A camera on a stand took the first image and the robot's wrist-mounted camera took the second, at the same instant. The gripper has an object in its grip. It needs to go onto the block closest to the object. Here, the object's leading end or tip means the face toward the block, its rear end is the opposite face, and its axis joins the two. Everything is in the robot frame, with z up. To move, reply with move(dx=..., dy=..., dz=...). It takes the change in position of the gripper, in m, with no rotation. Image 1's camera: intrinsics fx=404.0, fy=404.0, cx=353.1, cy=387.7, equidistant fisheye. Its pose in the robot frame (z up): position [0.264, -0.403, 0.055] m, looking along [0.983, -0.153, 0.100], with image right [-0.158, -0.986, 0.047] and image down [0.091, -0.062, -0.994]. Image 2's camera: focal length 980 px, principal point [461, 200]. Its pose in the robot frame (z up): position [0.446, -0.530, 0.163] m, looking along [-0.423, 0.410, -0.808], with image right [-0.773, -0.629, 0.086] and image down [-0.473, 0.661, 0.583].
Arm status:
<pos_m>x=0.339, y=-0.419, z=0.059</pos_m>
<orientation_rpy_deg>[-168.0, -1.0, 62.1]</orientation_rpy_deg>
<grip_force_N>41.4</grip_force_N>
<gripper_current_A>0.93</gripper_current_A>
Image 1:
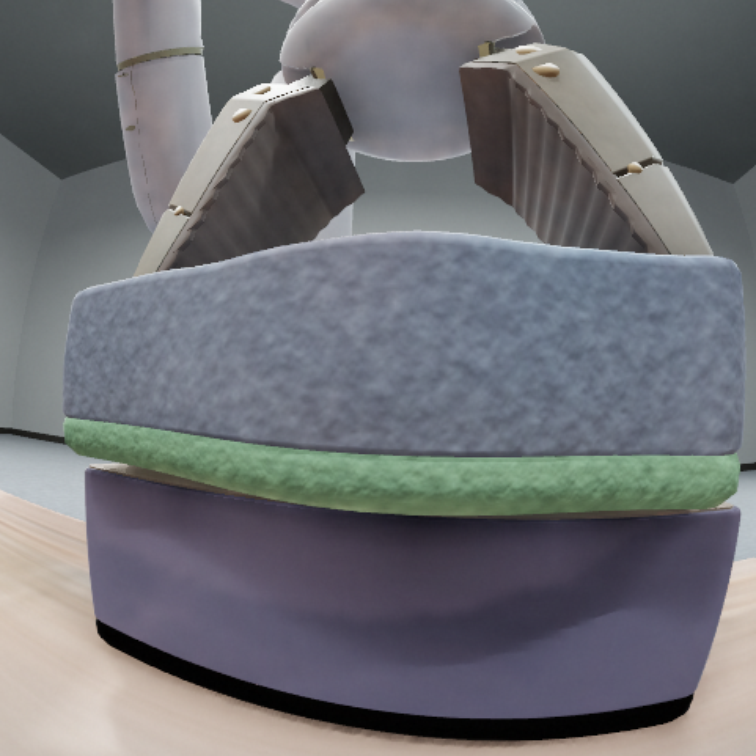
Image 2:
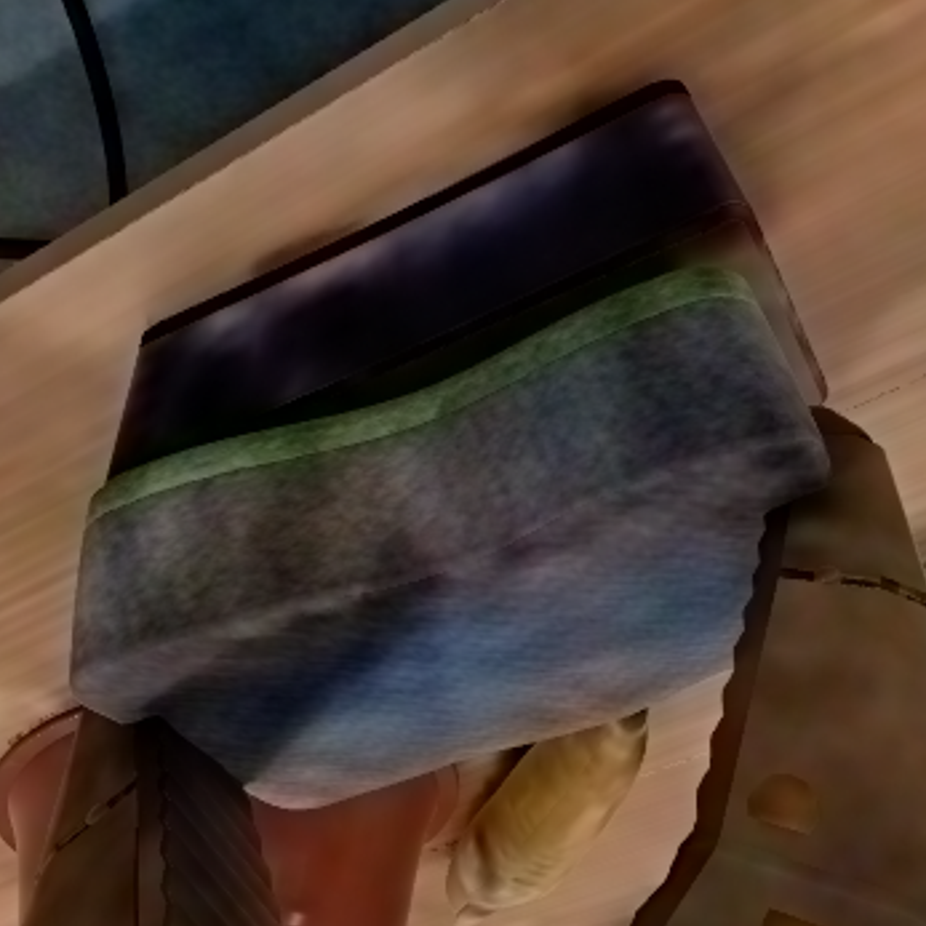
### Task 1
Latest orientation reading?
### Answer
[-168.0, -1.0, 62.1]

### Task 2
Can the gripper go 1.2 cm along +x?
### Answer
move(dx=0.012, dy=0.000, dz=0.000)
